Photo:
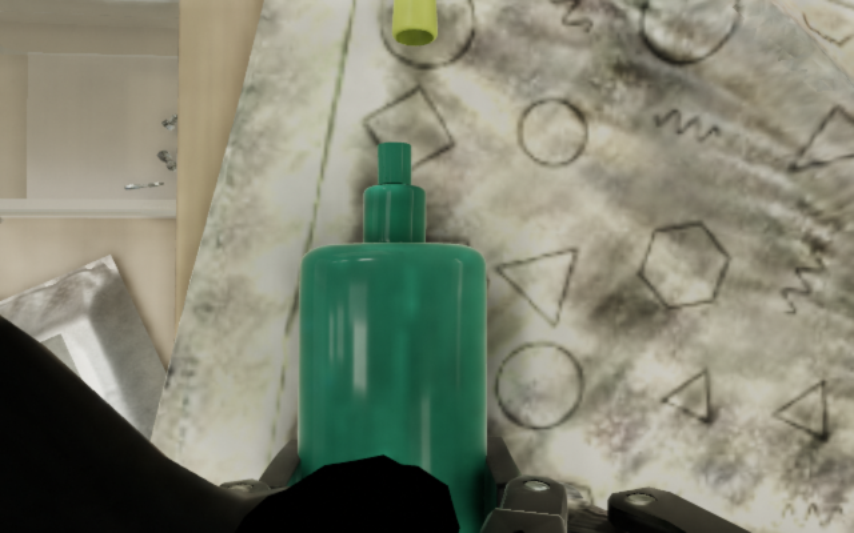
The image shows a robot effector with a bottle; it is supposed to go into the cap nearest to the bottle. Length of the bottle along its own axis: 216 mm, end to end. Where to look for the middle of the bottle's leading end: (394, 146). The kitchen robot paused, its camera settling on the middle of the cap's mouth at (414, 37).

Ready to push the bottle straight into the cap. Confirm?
No. Shift the bottle 5.0 mm to the right and 1.8 mm further from the camera. Then push it straight in.

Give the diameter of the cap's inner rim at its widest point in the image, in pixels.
37 px

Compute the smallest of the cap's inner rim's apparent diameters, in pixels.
16 px

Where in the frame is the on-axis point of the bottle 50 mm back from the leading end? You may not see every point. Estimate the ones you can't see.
(394, 343)

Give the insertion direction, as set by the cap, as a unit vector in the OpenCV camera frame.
[0.01, -1.00, 0.01]

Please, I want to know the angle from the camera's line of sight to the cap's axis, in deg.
66°

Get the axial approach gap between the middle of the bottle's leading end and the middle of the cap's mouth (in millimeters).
28.5 mm

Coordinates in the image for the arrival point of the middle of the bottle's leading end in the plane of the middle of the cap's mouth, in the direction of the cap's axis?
(395, 34)

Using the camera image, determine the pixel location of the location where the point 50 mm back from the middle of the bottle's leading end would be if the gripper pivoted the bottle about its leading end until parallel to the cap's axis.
(393, 343)

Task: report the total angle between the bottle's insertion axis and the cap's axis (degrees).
1°

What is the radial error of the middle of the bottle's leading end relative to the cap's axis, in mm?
5.3 mm
